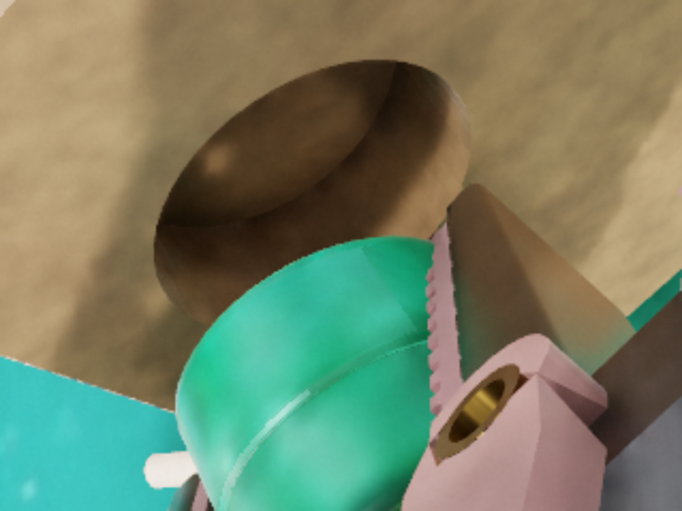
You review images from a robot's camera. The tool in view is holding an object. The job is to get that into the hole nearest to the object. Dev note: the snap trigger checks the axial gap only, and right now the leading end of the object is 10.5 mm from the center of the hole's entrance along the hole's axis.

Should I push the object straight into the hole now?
No. Move the object 7 mm to the right and 6 mm toward the viewer. Then guide it straight in.
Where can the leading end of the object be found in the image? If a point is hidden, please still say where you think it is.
(324, 351)
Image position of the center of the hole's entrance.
(317, 205)
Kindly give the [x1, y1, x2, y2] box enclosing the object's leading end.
[170, 228, 468, 458]
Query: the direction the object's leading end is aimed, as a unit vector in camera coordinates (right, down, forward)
[-0.43, -0.74, 0.52]
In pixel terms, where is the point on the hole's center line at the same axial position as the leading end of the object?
(366, 280)
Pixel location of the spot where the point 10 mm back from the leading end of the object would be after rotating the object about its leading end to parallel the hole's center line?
(371, 428)
